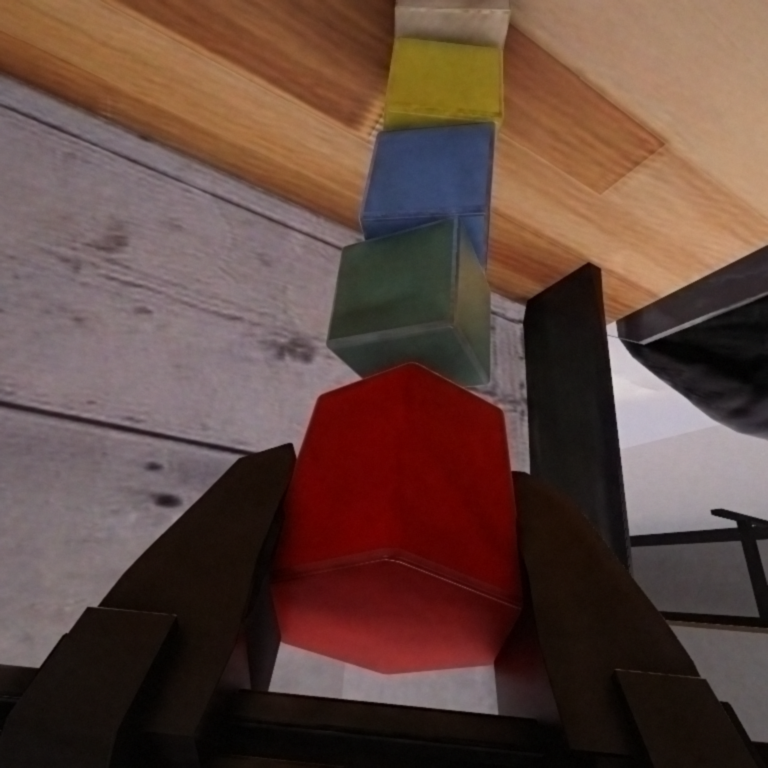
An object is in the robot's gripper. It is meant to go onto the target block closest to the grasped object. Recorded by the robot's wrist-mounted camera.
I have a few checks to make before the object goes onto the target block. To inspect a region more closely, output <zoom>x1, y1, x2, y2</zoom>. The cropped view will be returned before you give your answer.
<zoom>190, 230, 640, 680</zoom>
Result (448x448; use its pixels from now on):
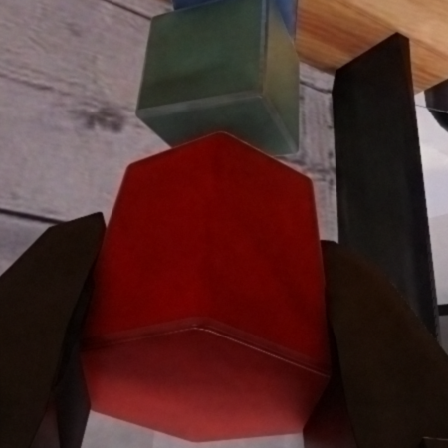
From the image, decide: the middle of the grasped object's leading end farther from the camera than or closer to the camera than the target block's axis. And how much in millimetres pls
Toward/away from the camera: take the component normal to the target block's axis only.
2 mm farther
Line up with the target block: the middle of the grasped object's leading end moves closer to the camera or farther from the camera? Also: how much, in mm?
2 mm closer
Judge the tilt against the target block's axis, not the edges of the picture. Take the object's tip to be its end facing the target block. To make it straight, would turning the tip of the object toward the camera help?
Yes
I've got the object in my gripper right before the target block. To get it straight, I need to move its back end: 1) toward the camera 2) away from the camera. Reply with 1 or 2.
2
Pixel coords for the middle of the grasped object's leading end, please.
(216, 206)
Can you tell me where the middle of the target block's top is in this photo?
(220, 138)
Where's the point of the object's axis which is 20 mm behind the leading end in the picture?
(211, 286)
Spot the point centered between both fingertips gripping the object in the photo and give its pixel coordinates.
(206, 272)
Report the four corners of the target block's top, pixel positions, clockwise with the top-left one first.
(131, 117), (265, 93), (300, 156), (189, 169)
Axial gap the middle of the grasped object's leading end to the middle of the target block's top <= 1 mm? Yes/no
No
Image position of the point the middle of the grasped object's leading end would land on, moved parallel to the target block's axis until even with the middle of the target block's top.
(219, 141)
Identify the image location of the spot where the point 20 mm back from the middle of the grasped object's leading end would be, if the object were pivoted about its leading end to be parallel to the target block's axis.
(211, 302)
